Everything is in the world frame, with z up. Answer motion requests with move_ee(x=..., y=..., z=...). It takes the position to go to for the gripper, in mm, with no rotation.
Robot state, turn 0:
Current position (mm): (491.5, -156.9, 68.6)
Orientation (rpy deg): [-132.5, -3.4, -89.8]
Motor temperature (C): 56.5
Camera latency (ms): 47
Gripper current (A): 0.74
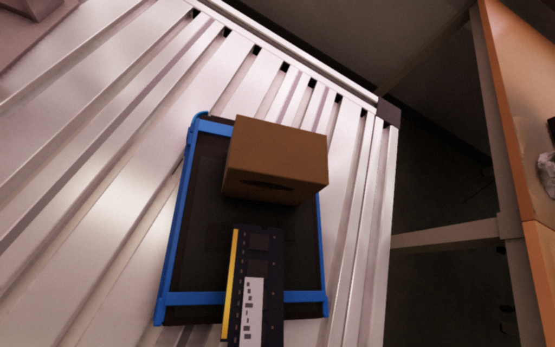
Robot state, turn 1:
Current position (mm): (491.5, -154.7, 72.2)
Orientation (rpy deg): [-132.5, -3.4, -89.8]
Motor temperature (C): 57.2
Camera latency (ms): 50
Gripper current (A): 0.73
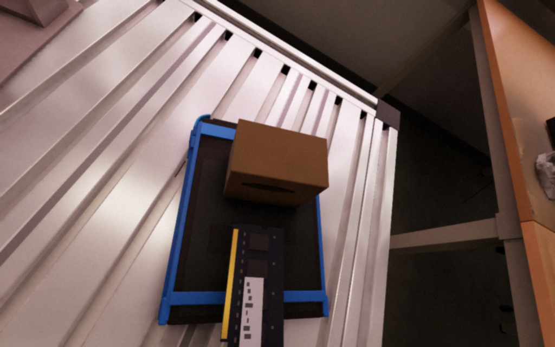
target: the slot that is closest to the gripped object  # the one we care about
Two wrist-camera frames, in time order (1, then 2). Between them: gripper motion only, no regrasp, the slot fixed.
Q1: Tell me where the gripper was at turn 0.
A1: (491.5, -156.9, 68.6)

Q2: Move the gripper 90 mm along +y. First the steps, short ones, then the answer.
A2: Now at (491.5, -154.7, 72.2)
Move by (0.0, 90.0, 0.0)
x: 491.5 + 0.0 = 491.5
y: -154.7 + 90.0 = -64.7
z: 72.2 + 0.0 = 72.2
Final answer: move_ee(x=491.5, y=-64.7, z=72.2)
